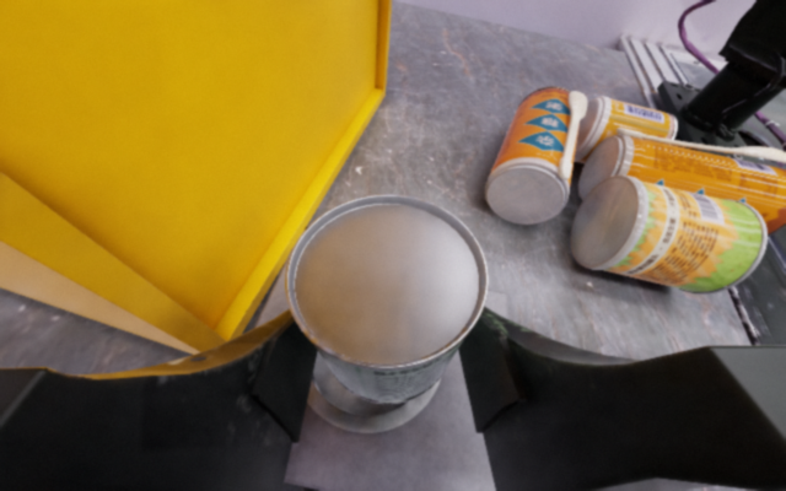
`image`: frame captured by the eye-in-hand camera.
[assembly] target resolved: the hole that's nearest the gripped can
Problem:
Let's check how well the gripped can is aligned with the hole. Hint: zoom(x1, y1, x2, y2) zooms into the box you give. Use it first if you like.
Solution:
zoom(260, 210, 520, 470)
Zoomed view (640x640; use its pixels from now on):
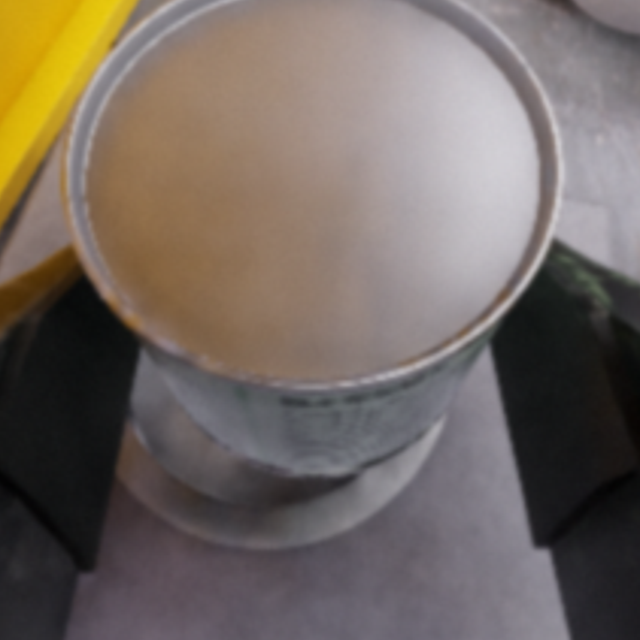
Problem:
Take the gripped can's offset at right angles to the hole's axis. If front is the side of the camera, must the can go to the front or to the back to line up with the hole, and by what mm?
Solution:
To the front, 2.3 mm.
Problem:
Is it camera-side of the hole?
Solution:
No.
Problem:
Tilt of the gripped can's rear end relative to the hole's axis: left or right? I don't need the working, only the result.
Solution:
left
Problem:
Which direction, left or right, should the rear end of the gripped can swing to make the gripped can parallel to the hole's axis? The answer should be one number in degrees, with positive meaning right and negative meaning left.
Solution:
6
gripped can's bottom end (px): (316, 300)
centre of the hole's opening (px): (273, 328)
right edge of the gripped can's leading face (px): (475, 327)
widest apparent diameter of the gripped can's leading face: 319 px
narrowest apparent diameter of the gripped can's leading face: 312 px
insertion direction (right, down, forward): [-0.10, 0.56, 0.82]
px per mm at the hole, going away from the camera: 4.4
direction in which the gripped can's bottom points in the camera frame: [-0.01, 0.60, 0.80]
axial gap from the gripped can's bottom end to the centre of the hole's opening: 18.4 mm
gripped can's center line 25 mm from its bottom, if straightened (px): (328, 257)
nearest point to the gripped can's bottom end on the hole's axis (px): (276, 303)
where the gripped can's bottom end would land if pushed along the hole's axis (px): (309, 325)
